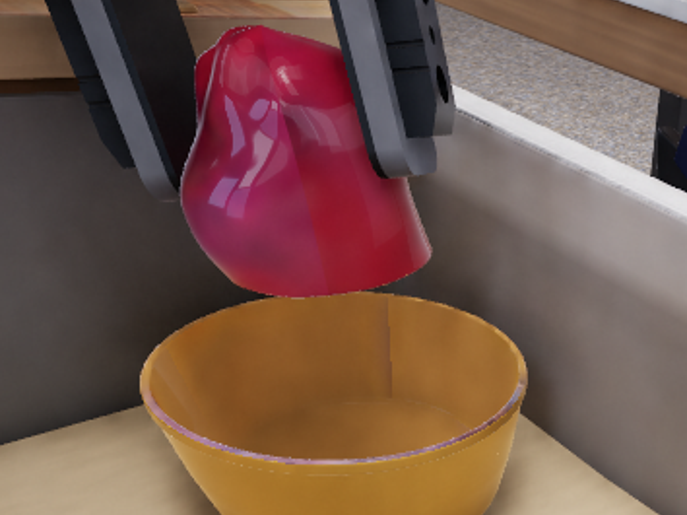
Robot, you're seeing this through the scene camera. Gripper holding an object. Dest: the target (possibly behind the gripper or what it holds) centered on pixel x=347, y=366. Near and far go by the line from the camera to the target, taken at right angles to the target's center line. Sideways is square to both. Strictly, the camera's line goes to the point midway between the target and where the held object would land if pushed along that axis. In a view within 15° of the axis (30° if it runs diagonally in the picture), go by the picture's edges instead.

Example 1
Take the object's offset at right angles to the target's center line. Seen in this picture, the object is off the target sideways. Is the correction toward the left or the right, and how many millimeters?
Toward the right, 1 mm

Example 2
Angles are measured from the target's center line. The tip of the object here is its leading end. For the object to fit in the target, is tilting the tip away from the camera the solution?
Yes

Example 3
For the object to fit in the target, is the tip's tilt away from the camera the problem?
No

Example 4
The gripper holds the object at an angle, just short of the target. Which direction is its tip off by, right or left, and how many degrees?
Right, 5.4 degrees
